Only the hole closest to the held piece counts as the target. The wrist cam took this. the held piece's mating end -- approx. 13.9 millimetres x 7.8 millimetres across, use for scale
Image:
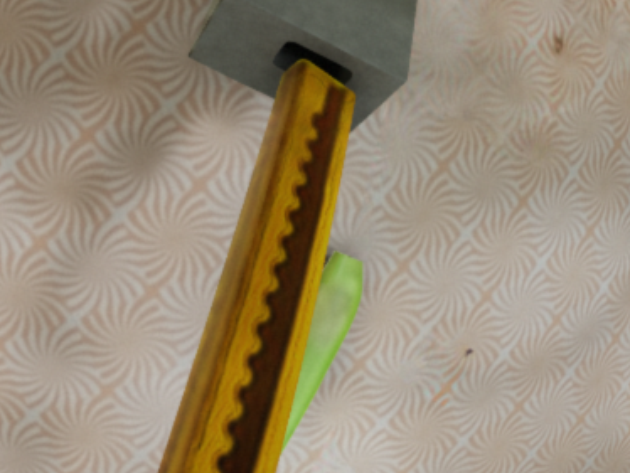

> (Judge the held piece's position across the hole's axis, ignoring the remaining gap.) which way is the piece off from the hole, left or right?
right
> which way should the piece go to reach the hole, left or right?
left
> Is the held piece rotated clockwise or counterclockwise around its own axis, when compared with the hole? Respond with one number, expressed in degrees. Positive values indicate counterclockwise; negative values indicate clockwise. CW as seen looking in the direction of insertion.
-10
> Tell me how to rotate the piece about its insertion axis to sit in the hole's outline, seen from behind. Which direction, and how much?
Counterclockwise, 10 degrees
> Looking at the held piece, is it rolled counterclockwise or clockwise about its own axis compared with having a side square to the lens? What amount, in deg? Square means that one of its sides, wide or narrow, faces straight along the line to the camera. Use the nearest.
29° clockwise
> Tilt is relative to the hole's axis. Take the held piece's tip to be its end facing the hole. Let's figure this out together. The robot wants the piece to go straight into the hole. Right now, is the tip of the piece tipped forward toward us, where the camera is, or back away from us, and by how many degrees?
Back away from us, 5 degrees.
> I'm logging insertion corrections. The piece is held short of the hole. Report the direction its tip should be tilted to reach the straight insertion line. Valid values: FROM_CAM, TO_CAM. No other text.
TO_CAM
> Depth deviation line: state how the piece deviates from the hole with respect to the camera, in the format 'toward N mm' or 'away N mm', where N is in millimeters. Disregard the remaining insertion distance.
away 2.0 mm
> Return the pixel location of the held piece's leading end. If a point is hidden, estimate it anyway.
(319, 83)
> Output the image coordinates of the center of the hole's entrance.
(312, 68)
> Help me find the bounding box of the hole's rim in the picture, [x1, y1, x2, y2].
[269, 38, 355, 95]
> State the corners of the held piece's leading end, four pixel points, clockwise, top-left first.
(279, 73), (303, 52), (359, 92), (334, 111)
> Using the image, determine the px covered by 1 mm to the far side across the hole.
3.4
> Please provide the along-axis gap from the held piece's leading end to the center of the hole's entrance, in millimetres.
1.5
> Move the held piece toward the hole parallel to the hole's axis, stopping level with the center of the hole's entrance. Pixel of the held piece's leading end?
(321, 77)
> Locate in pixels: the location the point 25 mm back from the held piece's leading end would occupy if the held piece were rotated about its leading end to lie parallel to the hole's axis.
(290, 192)
